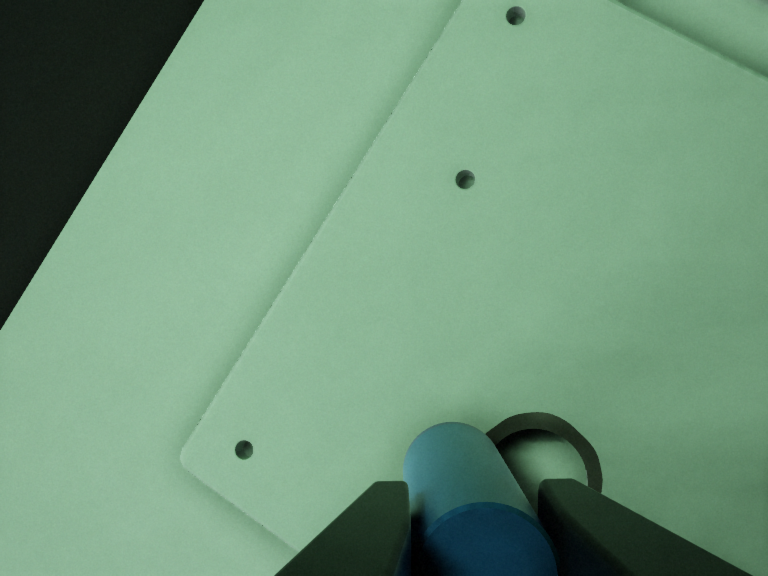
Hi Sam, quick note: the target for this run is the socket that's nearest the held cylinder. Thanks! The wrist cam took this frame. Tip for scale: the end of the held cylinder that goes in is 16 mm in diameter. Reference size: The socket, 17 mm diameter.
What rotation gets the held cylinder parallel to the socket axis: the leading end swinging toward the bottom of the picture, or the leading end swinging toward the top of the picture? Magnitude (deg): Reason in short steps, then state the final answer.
Leading end at (452, 470)
30 mm back along its center line: (468, 523)
If it were straight, that would be at (425, 495)
The difference has a component of 27.6 px toward the bottom of the picture
At about 7.99 px/mm, that's 27.6 / 7.99 = 3.5 mm
Its rear end leans asin(3.5 / 30) = 7° that way, so its leading end points toward the top of the picture
Final answer: Down, 7 degrees

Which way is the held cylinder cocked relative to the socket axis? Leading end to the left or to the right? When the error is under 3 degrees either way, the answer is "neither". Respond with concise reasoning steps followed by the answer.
Leading end at (452, 470)
30 mm back along its center line: (468, 523)
If it were straight, that would be at (425, 495)
The difference has a component of 42.6 px to the right
At about 7.8 px/mm, that's 42.6 / 7.8 = 5.5 mm
Its rear end leans asin(5.5 / 30) = 11° that way, so its leading end points to the left
Final answer: Left

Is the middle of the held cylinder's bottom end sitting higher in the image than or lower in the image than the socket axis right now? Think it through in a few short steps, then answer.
Leading end at (452, 470), socket at (534, 481)
Gap along the axis ≈ 5.7 mm
Pushed straight in, it lands at (456, 466)
Its miss has a component of 12.7 px toward the top of the picture
Scale that way ≈ 6.09 px/mm
Offset = 12.7 / 6.09 = 2.1 mm
Final answer: Higher

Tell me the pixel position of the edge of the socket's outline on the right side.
(588, 482)

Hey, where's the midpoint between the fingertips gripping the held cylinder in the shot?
(461, 523)

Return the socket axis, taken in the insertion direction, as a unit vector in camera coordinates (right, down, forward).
[0.19, 0.10, 0.98]

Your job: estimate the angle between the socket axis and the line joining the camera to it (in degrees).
7 degrees

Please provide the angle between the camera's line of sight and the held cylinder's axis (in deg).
13 degrees

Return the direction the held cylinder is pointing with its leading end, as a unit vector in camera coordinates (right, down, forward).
[0.01, -0.01, 1.00]

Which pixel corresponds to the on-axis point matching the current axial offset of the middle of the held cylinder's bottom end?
(533, 485)
